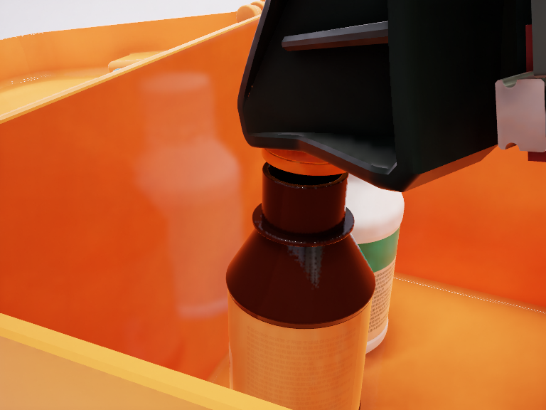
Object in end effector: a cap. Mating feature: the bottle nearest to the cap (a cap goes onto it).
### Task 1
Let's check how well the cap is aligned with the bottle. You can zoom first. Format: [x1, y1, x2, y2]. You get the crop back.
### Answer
[210, 110, 380, 280]
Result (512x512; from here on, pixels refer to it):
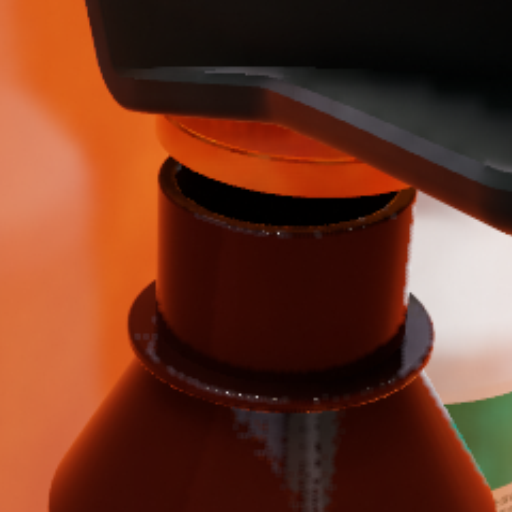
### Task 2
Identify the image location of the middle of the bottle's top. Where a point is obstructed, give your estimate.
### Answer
x=287, y=176
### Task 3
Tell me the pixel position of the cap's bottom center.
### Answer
x=309, y=131
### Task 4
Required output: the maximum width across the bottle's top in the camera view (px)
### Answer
261 px
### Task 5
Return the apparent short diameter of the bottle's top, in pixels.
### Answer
107 px
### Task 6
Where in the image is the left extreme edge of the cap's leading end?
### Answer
x=155, y=123
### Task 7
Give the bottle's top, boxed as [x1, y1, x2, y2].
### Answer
[156, 125, 417, 234]
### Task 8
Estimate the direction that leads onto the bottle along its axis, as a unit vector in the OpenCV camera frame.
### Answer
[-0.02, 0.89, 0.47]
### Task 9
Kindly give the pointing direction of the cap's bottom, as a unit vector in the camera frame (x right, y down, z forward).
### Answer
[-0.03, 0.88, 0.48]
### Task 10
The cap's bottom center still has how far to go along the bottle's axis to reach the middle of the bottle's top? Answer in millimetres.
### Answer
2.2 mm
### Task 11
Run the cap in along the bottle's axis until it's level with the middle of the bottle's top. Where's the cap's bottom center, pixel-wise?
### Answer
x=307, y=152
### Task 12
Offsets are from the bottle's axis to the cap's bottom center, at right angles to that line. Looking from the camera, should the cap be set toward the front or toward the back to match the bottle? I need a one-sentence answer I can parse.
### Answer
It should be set toward the front.
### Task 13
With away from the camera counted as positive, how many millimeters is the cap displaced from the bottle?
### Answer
5.7 mm
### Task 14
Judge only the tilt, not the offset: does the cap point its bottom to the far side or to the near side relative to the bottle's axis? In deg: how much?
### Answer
far side, 1°
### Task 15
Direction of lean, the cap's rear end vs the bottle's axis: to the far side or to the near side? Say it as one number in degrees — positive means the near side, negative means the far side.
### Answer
1
